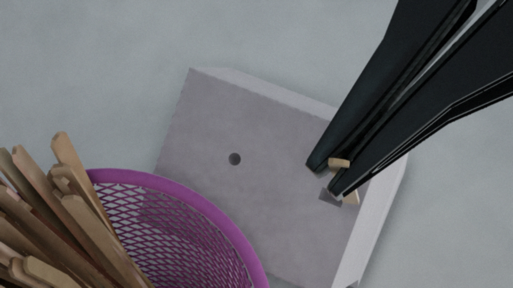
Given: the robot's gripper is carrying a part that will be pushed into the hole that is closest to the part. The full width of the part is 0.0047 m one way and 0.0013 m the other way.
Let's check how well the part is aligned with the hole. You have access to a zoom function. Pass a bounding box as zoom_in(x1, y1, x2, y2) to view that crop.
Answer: zoom_in(260, 140, 390, 270)
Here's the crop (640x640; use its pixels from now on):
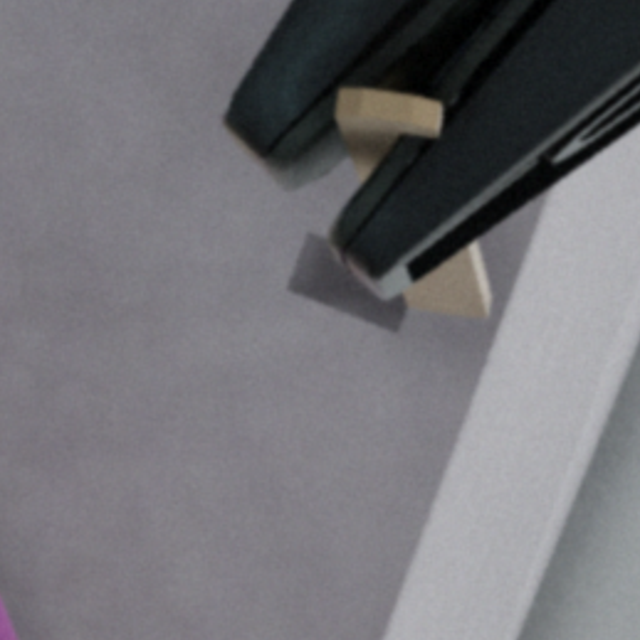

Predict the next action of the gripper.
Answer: Swing the part's back end 9 degrees left and 9 degrees down in the image, pivoting on its leading end. Turn it 13 degrees clockwise, as seen from its back end. Move the part 6.9 mm left. Then slide it straight in.

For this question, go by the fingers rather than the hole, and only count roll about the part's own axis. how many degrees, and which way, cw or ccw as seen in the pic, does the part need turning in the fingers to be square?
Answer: 35° cw

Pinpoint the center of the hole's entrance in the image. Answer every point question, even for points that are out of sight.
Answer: (352, 282)

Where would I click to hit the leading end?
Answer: (450, 303)

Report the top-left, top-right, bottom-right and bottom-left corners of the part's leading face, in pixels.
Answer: (411, 286), (491, 297), (488, 319), (408, 308)

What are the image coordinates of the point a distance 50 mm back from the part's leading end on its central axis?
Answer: (424, 224)

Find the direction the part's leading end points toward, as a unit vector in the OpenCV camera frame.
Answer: [0.08, 0.12, 0.99]

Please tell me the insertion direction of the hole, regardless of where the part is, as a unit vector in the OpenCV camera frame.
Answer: [0.24, -0.04, 0.97]

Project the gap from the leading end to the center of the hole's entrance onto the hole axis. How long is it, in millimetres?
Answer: Unclear when looking along the axis: roughly 0 to 44 mm. A side view would settle it.

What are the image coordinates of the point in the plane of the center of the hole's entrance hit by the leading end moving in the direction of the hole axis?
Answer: (468, 296)

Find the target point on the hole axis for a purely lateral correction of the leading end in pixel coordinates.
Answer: (333, 288)
